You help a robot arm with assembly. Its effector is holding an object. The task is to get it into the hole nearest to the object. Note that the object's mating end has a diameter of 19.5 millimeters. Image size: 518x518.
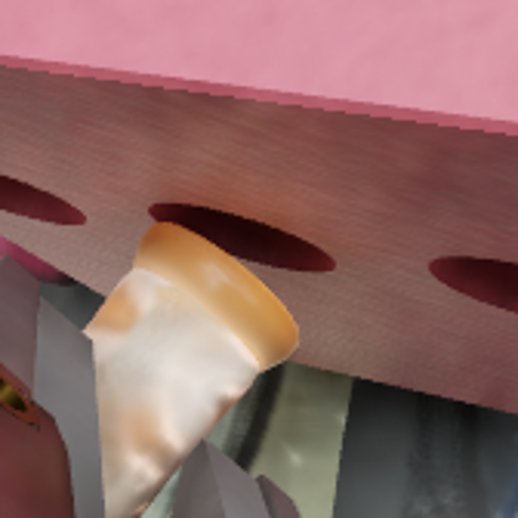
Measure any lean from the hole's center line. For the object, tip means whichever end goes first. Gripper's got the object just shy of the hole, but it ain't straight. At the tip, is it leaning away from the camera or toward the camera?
Away
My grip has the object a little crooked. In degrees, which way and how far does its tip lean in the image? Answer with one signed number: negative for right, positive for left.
-21°
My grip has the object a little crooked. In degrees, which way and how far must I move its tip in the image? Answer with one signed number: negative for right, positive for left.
21°
